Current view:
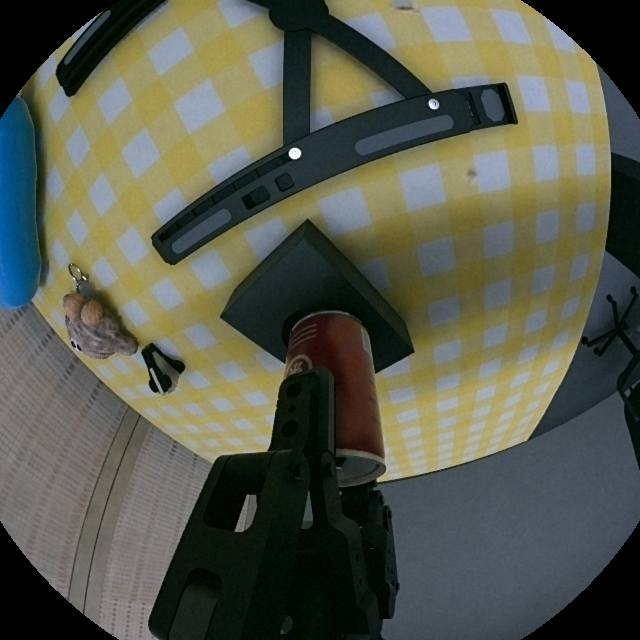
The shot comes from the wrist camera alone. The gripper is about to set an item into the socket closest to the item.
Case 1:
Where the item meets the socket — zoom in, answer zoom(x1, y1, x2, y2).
zoom(260, 210, 450, 400)
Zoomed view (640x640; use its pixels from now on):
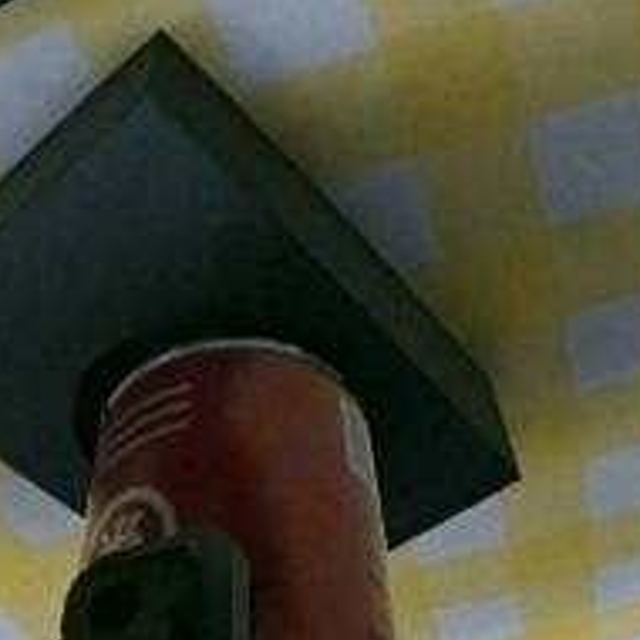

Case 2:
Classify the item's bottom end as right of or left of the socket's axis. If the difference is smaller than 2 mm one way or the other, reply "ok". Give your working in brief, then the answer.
Leading end at (233, 439), socket at (195, 426)
Gap along the axis ≈ 12.4 mm
Pushed straight in, it lands at (234, 396)
Its miss has a component of 38.1 px right
Scale that way ≈ 4.93 px/mm
Offset = 38.1 / 4.93 = 7.7 mm
Final answer: right

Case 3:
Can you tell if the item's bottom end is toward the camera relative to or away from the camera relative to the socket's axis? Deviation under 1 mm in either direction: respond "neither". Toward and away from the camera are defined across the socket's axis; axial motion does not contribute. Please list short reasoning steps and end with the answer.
Leading end at (233, 439), socket at (195, 426)
Gap along the axis ≈ 12.4 mm
Pushed straight in, it lands at (234, 396)
Its miss has a component of 30.9 px toward the camera
Scale that way ≈ 3.67 px/mm
Offset = 30.9 / 3.67 = 8.4 mm
Final answer: toward

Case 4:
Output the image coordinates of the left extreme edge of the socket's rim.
(71, 421)

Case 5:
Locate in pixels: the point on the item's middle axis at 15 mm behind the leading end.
(233, 498)

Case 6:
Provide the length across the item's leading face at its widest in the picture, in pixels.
264

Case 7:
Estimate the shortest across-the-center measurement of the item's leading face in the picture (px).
191

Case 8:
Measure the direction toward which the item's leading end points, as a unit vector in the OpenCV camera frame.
[0.03, -0.64, 0.77]

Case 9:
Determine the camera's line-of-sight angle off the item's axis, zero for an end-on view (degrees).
44

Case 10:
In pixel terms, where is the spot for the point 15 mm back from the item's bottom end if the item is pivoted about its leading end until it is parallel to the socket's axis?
(233, 497)

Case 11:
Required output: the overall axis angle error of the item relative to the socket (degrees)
1
